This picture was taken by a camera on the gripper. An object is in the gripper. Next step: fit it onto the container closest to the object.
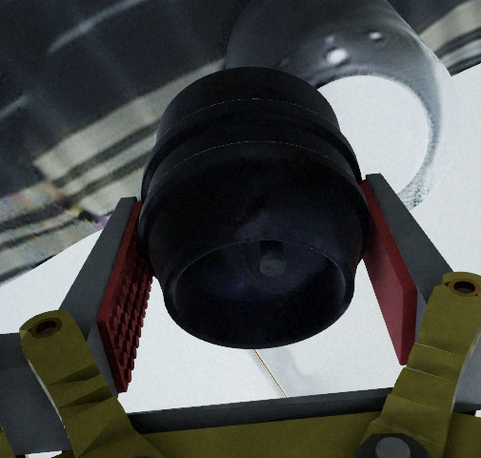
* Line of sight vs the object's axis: 39°
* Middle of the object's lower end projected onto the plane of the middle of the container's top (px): [248, 135]
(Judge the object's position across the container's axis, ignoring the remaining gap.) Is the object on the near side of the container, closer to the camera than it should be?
Yes
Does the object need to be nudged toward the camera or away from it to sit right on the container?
Away from it
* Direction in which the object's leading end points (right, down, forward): [-0.07, -0.73, 0.68]
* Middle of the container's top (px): [355, 146]
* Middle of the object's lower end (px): [249, 147]
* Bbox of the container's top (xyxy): [261, 51, 450, 226]
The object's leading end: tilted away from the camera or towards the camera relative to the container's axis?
Towards
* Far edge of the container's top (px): [368, 224]
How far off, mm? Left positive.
34.8 mm
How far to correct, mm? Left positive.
-34.8 mm
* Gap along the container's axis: 9.4 mm
